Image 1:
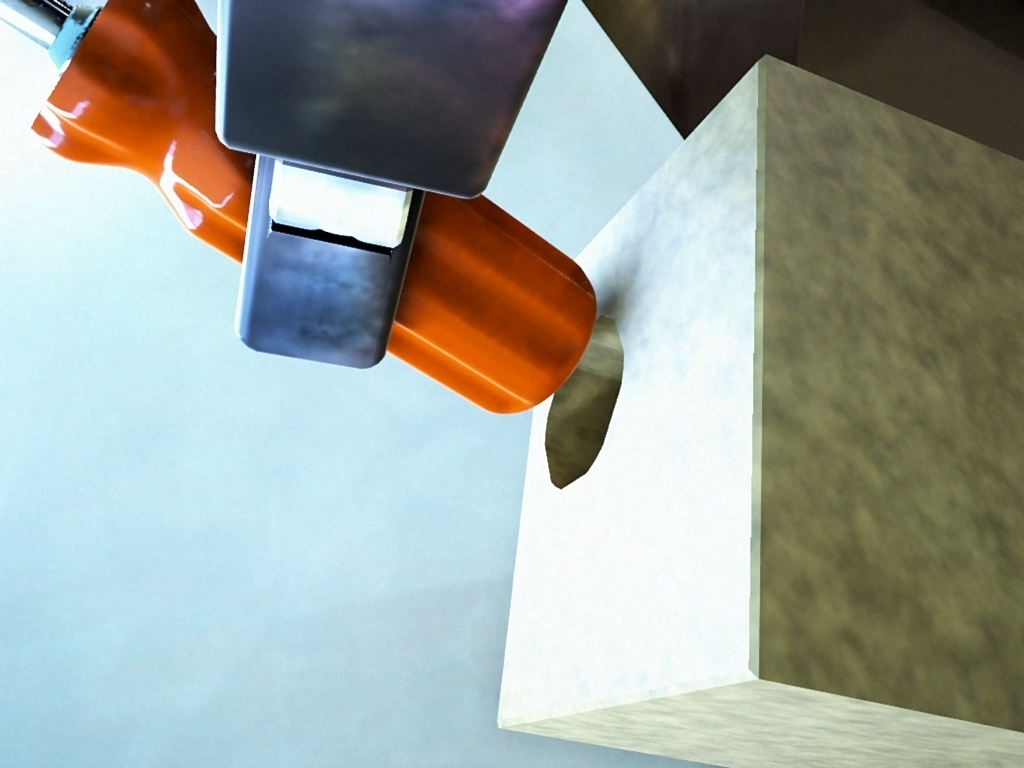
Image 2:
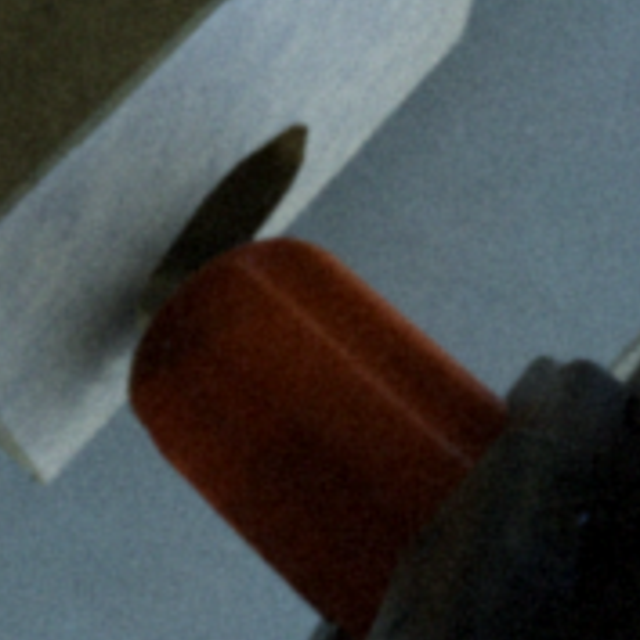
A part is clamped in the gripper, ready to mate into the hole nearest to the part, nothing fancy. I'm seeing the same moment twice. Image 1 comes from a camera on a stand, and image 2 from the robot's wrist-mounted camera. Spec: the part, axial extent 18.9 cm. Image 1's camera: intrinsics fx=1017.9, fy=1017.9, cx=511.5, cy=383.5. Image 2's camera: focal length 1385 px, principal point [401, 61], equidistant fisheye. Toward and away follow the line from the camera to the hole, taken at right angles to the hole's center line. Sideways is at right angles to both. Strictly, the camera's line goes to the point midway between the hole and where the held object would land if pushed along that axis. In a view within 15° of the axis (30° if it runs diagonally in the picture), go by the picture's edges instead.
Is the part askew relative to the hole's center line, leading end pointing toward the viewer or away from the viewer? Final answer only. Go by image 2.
Away

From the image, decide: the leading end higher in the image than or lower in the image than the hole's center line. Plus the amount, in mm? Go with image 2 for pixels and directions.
Lower, 9.0 mm

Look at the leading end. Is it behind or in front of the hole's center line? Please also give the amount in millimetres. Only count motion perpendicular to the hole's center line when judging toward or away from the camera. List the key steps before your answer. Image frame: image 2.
Image 2: leading end at [213, 323], hole at [224, 230]
Image 1: leading end at [549, 349], hole at [581, 401]
Let g be the gap along the axis, d the offset away from image 2's camera, and s the offset downward in image 2
s ≈ 9.0 mm
In image 2 it looks 5.7 mm out along the axis: 0.97 g + 0.24 d - 0.01 s = 5.7
In image 1 it looks -7.1 mm across the axis (down is positive): 0.65 d - 0.76 s = -7.1
Solving: g = 6.1 mm, d = -0.4 mm
So: In front, 0.4 mm
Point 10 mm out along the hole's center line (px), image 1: [527, 386]
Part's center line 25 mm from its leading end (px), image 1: [436, 275]
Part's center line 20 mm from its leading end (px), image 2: [332, 437]
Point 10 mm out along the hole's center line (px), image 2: [291, 284]
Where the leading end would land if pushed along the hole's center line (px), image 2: [173, 290]
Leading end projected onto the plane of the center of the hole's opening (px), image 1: [581, 359]

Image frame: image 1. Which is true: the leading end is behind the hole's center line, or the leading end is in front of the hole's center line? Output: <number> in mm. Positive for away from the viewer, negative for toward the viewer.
5.7
